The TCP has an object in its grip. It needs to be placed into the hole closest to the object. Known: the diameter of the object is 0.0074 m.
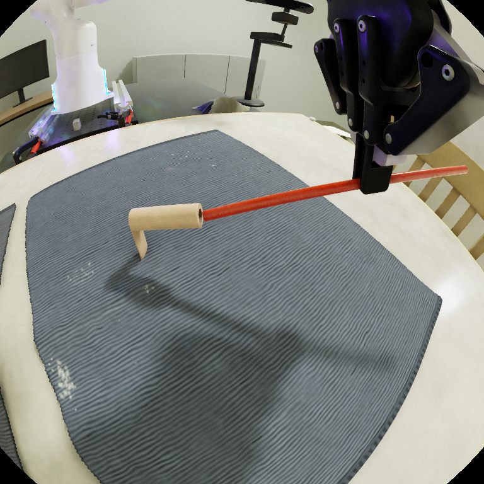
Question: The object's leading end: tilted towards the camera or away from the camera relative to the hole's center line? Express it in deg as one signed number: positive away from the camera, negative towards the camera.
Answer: +3

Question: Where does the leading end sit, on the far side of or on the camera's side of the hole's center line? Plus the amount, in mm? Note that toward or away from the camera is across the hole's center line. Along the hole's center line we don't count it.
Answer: Unclear from this view: probably between 6.0 mm to the camera's side and 6.0 mm to the far side. A closer look or another angle would help.

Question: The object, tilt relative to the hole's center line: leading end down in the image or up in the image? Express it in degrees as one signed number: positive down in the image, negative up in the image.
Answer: +11

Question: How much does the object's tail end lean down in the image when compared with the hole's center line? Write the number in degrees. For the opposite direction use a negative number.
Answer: -11
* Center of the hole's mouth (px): [200, 215]
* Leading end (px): [204, 216]
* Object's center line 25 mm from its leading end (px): [241, 207]
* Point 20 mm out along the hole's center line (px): [230, 214]
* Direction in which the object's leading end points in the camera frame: [-0.97, 0.21, 0.13]
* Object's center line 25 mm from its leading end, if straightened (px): [242, 214]
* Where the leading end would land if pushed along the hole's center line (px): [200, 216]
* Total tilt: 11°
